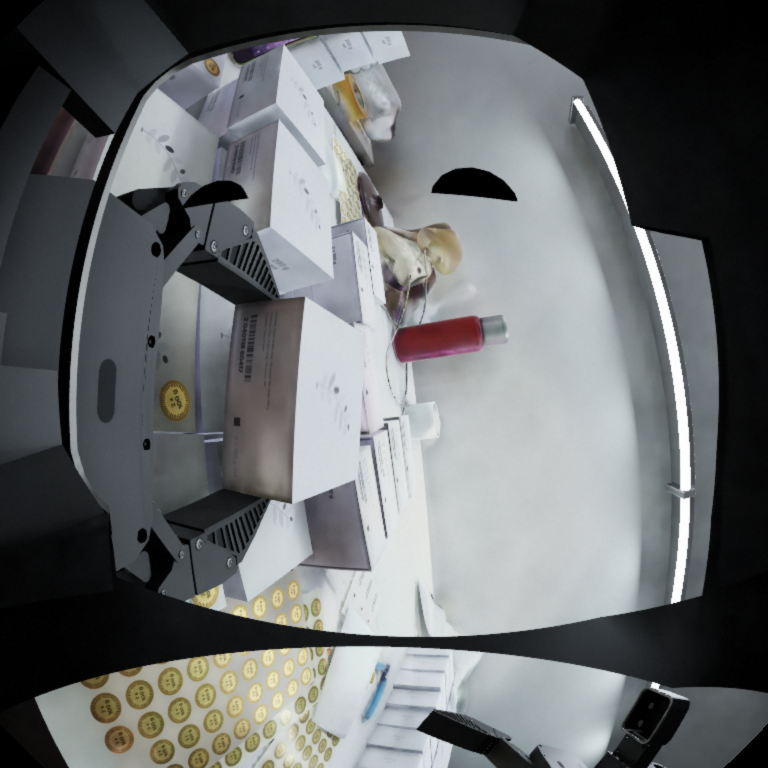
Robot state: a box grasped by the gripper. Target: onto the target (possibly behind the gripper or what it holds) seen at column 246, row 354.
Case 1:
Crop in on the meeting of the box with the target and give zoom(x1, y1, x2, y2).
zoom(20, 200, 430, 610)
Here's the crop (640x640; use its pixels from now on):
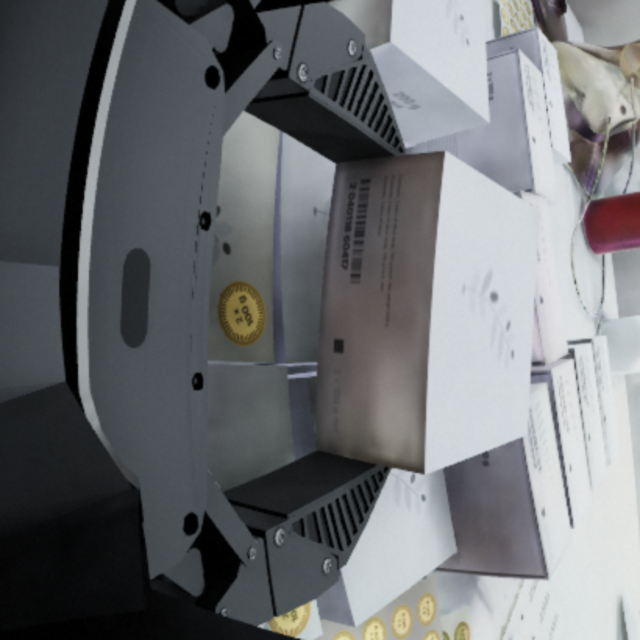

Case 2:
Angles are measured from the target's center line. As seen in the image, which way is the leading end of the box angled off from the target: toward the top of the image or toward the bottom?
top

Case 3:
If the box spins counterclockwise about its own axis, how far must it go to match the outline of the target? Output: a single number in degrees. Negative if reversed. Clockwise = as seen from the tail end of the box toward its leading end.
1

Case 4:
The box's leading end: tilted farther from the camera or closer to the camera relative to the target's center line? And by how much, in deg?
farther, 2 degrees

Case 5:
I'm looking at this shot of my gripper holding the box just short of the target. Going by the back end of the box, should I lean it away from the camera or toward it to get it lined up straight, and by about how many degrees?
Away from the camera, 2°

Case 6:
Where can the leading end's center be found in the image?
(391, 312)

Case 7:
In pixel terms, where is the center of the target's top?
(352, 240)

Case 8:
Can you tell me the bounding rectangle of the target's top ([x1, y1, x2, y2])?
[284, 98, 416, 364]

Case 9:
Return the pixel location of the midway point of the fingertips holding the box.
(386, 308)

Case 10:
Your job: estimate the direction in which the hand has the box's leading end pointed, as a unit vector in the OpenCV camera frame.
[-0.95, -0.02, 0.30]

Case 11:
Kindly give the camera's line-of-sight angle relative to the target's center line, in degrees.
52 degrees

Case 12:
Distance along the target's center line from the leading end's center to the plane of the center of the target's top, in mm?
15.7 mm

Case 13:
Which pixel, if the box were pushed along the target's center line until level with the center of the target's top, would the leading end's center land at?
(362, 316)
